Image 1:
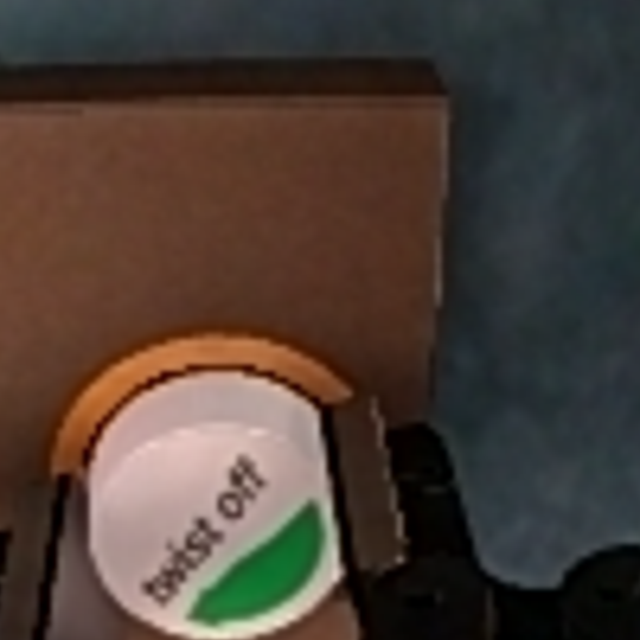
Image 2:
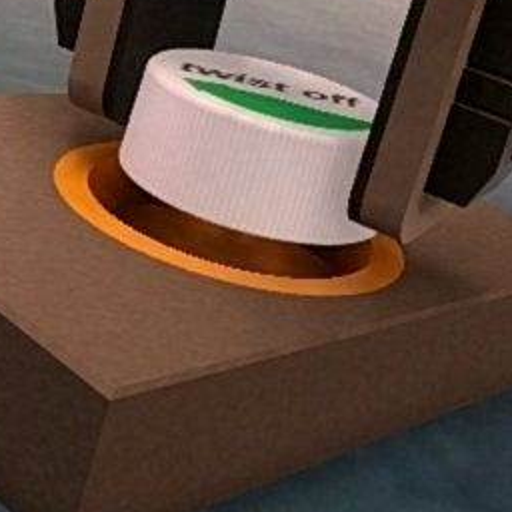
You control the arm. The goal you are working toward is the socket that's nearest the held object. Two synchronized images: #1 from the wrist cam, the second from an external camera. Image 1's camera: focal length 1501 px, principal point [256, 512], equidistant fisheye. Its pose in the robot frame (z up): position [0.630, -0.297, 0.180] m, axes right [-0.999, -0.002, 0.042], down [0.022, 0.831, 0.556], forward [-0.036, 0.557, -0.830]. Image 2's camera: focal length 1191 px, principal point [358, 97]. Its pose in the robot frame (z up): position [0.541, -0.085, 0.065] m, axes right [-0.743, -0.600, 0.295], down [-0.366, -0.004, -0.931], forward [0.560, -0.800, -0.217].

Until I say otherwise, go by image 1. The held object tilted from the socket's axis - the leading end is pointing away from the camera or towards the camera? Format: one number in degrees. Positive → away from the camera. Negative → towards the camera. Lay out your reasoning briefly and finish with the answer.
If it were straight, the held object would be seen about 33° from end-on
It's seen about 33° from end-on
Its tail end leans 33 - 33 = 0°
Answer: 0

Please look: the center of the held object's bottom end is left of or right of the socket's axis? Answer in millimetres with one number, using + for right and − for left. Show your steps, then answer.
Leading end at [218, 484], socket at [217, 484]
Gap along the axis ≈ 3.2 mm
Pushed straight in, it lands at [218, 471]
Its miss has a component of 1.3 px right
Scale that way ≈ 7.7 px/mm
Offset = 1.3 / 7.7 = 0.2 mm
Answer: +0.2

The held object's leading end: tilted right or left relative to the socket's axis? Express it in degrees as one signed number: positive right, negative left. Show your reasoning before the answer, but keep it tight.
Leading end at [218, 484]
10 mm back along its center line: [219, 529]
If it were straight, that would be at [220, 528]
The difference has a component of 0.7 px left
At about 8.18 px/mm, that's 0.7 / 8.18 = 0.1 mm
Its tail end leans asin(0.1 / 10) = 1° that way, so its leading end points right
Answer: +1

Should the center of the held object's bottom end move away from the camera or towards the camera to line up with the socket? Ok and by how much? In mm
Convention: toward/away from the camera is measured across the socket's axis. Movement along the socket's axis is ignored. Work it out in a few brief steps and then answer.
Image 1: leading end at [218, 484], socket at [217, 484]
Image 2: leading end at [252, 185], socket at [233, 210]
Let g be the gap along the axis, d the offset away from image 1's camera, and s the offset to the right in image 1
s ≈ 0.2 mm
In image 1 it looks 0.0 mm out along the axis: 0.54 g + 0.84 d = 0.0
In image 2 it looks 3.5 mm out along the axis: 0.94 g - 0.26 d - 0.21 s = 3.5
Solving: g = 3.2 mm, d = -2.1 mm
Answer: Away, 2.1 mm
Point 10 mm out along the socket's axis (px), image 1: [219, 527]
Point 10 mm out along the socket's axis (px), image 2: [256, 134]
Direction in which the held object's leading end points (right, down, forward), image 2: [-0.28, 0.93, 0.22]
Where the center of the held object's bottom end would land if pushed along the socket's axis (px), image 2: [245, 209]
